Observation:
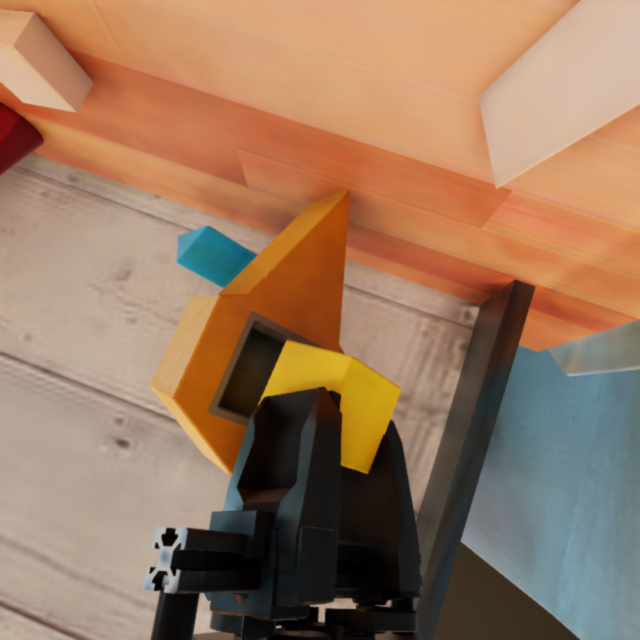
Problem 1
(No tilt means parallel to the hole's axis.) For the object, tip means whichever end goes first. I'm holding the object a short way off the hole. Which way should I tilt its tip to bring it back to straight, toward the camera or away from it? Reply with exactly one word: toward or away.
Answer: away
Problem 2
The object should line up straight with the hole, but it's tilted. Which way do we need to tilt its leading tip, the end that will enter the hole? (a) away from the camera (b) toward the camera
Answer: a
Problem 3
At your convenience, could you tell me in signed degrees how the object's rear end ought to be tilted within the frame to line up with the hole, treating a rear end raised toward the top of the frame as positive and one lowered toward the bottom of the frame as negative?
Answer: +3°
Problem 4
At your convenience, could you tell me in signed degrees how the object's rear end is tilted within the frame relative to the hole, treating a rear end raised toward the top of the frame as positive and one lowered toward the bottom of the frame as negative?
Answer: -3°
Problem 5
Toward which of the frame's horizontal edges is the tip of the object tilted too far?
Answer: Toward the top edge
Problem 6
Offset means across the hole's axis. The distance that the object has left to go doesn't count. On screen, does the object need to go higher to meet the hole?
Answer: Yes
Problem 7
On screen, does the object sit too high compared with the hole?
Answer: No
